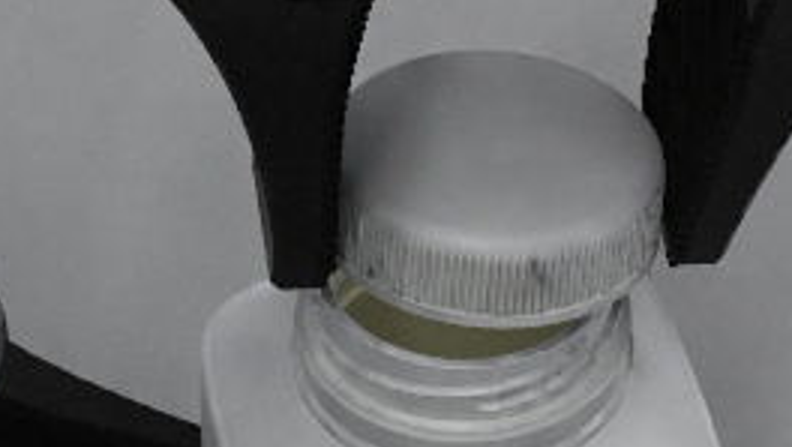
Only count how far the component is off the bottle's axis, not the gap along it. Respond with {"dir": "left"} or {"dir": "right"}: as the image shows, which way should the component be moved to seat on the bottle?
{"dir": "left"}

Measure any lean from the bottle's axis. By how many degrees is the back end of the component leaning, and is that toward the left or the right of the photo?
3°, toward the right.

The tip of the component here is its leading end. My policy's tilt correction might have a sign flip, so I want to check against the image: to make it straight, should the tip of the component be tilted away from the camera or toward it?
The tip should be tilted away from the camera.

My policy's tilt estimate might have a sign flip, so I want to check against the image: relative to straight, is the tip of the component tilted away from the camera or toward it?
The tip is tilted toward the camera.

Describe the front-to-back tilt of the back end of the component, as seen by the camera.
Leaning away from the camera
